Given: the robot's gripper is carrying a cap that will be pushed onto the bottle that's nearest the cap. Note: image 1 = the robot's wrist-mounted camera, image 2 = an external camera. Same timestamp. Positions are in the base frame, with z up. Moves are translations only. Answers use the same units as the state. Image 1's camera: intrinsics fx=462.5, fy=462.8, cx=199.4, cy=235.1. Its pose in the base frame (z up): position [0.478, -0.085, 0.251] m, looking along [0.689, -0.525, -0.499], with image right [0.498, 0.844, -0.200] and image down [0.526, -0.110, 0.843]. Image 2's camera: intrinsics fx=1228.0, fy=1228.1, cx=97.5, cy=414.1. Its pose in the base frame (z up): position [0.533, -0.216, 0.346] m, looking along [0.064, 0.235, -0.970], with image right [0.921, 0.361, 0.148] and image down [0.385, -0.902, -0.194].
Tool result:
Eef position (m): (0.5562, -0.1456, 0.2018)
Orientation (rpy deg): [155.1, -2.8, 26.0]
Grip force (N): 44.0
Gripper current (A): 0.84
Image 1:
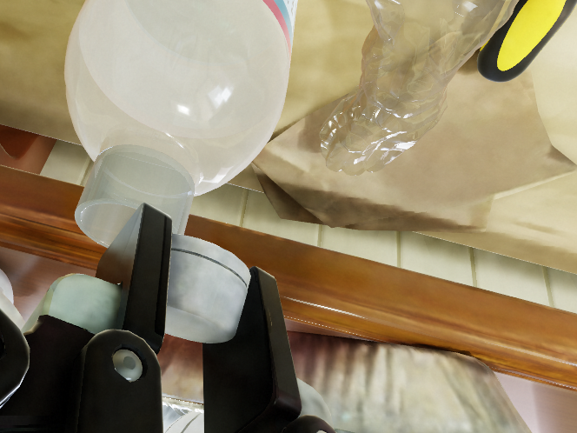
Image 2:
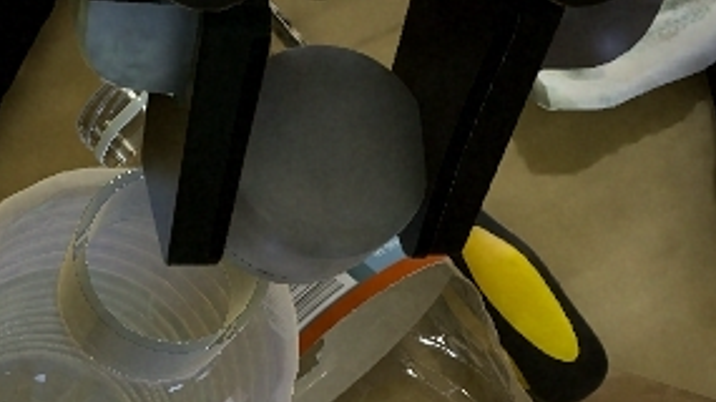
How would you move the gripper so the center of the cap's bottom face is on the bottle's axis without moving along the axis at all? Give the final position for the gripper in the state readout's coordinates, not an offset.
(0.5459, -0.1594, 0.2018)
